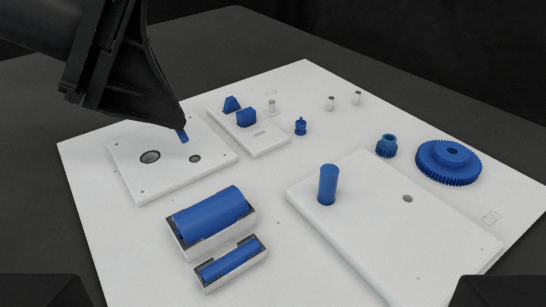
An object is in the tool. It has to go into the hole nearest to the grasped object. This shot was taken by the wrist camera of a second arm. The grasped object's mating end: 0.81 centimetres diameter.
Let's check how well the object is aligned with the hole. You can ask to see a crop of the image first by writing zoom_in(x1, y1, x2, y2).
zoom_in(150, 110, 250, 210)
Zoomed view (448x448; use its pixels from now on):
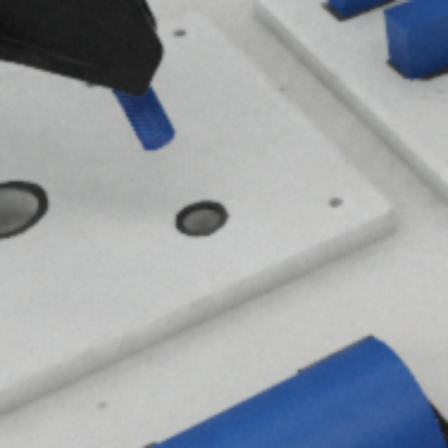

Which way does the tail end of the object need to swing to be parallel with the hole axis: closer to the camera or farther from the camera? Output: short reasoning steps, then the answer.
If it were straight, the object would be seen about 53° from end-on
It's seen about 64° from end-on
Its tail end leans 64 - 53 = 11° farther from the camera, so its lower end points closer to the camera
Answer: Closer

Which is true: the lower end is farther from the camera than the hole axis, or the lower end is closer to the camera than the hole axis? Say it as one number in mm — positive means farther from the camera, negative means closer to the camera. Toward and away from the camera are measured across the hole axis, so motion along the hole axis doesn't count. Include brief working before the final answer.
Lower end at (159, 140), hole at (201, 218)
Gap along the axis ≈ 26.2 mm
Pushed straight in, it lands at (181, 226)
Its miss has a component of 3.5 px closer to the camera
Scale that way ≈ 2.69 px/mm
Offset = 3.5 / 2.69 = 1.3 mm
Answer: -1.3

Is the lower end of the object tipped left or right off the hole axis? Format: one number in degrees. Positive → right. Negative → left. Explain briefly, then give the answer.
Lower end at (159, 140)
10 mm back along its center line: (140, 104)
If it were straight, that would be at (150, 105)
The difference has a component of 9.5 px left
At about 4.65 px/mm, that's 9.5 / 4.65 = 2.0 mm
Its tail end leans asin(2.0 / 10) = 12° that way, so its lower end points right
Answer: 12
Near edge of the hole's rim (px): (204, 230)
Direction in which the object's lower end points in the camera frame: [0.27, 0.79, 0.55]
